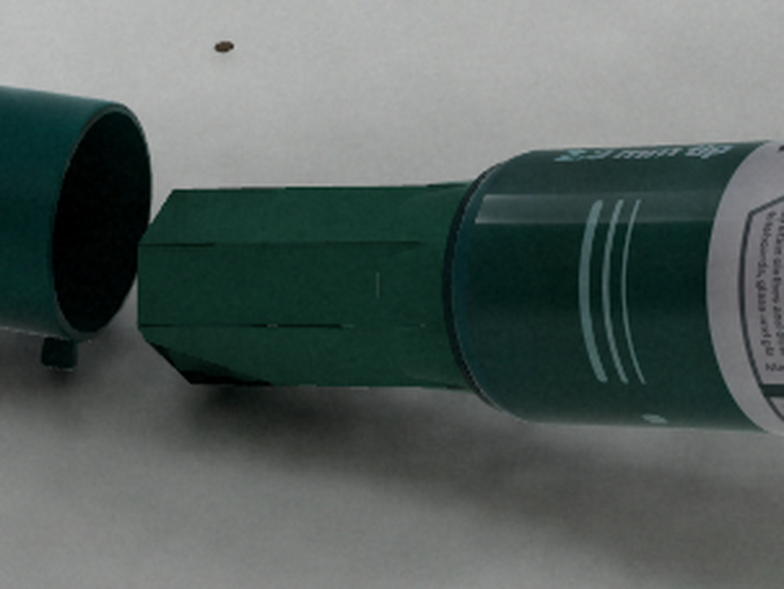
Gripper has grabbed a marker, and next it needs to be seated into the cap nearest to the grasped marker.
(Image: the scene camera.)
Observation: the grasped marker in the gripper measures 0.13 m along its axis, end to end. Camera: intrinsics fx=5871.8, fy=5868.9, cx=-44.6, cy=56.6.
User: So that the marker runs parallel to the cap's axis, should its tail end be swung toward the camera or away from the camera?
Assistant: away

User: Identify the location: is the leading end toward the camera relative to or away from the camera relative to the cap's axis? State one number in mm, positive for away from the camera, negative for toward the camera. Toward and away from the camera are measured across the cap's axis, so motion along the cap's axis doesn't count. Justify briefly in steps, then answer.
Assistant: Leading end at (196, 287), cap at (100, 222)
Gap along the axis ≈ 8.4 mm
Pushed straight in, it lands at (95, 269)
Its miss has a component of 3.4 px away from the camera
Scale that way ≈ 5.48 px/mm
Offset = 3.4 / 5.48 = 0.6 mm
So: 0.6

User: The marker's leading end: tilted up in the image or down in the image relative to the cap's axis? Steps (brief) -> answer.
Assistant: Leading end at (196, 287)
30 mm back along its center line: (530, 287)
If it were straight, that would be at (569, 352)
The difference has a component of 57.5 px up in the image
At about 13.84 px/mm, that's 57.5 / 13.84 = 4.2 mm
Its tail end leans asin(4.2 / 30) = 8° that way, so its leading end points down in the image
So: down
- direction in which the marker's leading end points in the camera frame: [-0.77, 0.03, 0.63]
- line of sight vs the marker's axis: 53°
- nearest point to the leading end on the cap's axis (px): (201, 239)
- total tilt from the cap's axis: 16°
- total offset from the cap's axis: 3.6 mm
